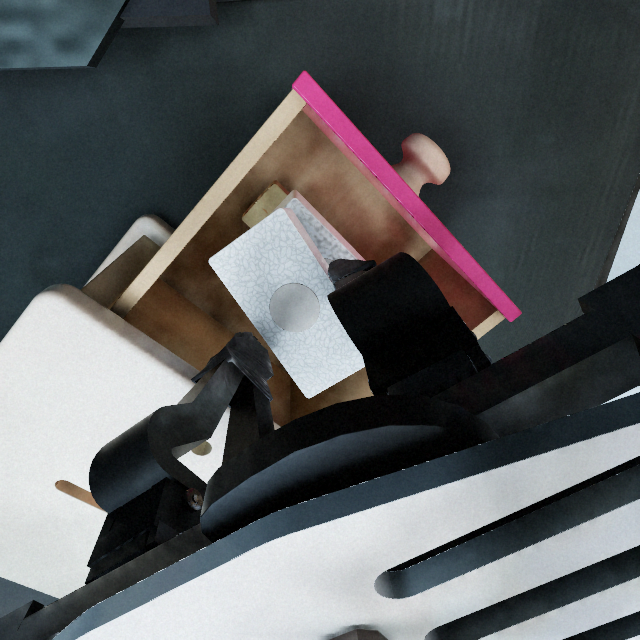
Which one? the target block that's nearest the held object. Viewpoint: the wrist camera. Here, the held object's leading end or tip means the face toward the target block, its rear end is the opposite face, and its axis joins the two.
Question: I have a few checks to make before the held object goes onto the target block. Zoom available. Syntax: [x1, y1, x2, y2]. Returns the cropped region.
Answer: [70, 50, 420, 400]
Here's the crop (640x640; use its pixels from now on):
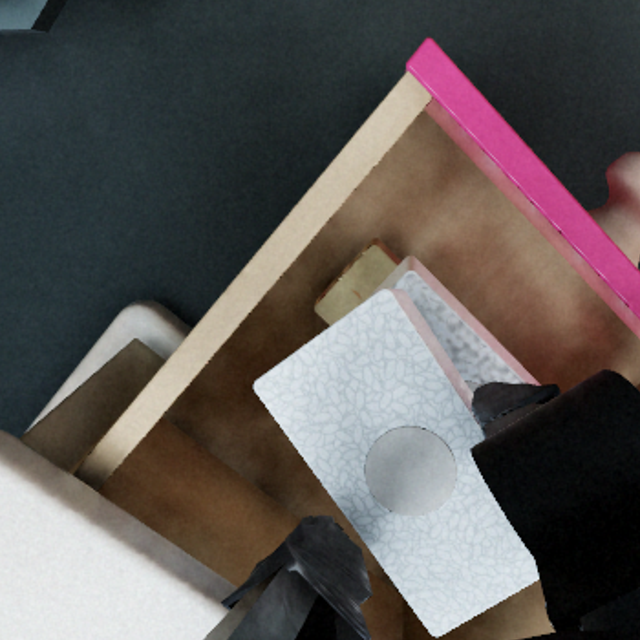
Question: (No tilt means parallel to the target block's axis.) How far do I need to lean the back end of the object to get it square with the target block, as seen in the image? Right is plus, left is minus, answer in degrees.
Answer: 7°
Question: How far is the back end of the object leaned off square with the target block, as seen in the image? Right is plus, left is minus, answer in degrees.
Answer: -7°
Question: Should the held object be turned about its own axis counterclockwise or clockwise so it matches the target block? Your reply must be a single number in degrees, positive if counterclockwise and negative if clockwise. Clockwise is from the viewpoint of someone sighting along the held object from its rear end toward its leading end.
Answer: 11
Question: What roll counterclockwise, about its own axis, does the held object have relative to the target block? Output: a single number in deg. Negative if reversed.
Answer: -11
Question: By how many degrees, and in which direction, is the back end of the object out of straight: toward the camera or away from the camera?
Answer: 13°, toward the camera
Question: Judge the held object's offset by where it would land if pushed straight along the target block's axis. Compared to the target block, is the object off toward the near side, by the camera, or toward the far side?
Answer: Toward the far side, 3.7 mm.
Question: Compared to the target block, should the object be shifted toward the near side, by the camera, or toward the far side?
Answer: Toward the near side, 3.7 mm.
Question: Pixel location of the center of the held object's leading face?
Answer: [423, 454]
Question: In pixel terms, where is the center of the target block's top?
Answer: [461, 420]
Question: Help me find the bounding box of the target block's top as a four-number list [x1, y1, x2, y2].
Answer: [306, 266, 605, 547]
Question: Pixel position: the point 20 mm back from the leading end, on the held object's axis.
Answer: [412, 473]
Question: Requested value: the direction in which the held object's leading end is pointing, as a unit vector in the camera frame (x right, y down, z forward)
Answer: [0.08, -0.26, 0.96]
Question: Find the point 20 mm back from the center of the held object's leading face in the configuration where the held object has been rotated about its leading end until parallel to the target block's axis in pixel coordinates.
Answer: [425, 491]
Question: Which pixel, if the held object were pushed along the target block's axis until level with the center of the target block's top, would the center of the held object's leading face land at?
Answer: [422, 439]
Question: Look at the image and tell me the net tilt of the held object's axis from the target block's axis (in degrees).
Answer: 15 deg
